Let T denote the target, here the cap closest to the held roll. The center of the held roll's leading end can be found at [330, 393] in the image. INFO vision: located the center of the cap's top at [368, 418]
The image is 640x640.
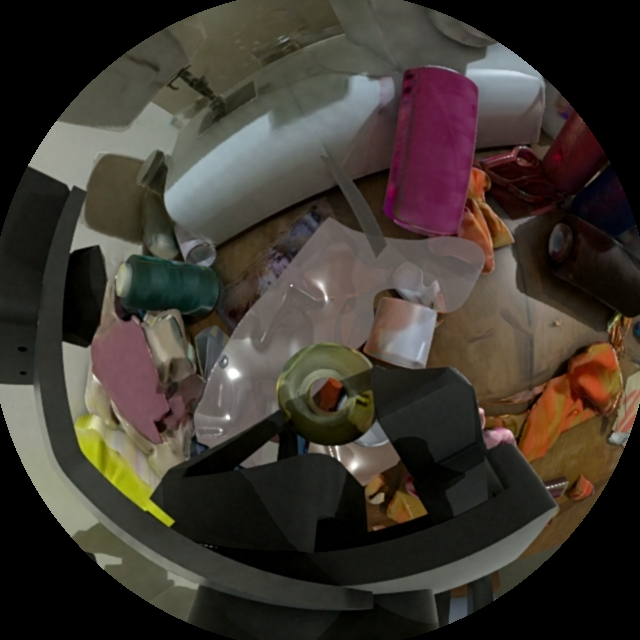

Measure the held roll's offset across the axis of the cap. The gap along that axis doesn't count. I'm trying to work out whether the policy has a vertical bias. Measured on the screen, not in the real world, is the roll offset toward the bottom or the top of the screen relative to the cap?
Top

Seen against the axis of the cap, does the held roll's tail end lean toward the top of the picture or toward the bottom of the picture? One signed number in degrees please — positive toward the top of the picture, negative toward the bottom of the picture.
+4.4

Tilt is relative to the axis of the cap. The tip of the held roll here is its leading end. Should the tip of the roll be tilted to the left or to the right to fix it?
The tip should be tilted to the right.

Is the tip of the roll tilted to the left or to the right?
The tip is tilted to the left.

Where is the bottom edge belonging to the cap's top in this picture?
[366, 447]

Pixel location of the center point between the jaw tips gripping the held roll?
[331, 398]

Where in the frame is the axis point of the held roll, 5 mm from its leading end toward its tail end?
[328, 395]

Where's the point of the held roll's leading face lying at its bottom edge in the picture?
[328, 439]

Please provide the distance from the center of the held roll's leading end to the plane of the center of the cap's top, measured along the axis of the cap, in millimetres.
20.0

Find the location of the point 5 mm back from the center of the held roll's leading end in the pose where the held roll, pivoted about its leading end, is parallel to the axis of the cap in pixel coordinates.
[327, 396]

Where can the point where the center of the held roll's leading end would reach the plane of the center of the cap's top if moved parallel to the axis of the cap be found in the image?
[340, 385]

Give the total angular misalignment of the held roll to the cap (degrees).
8.0
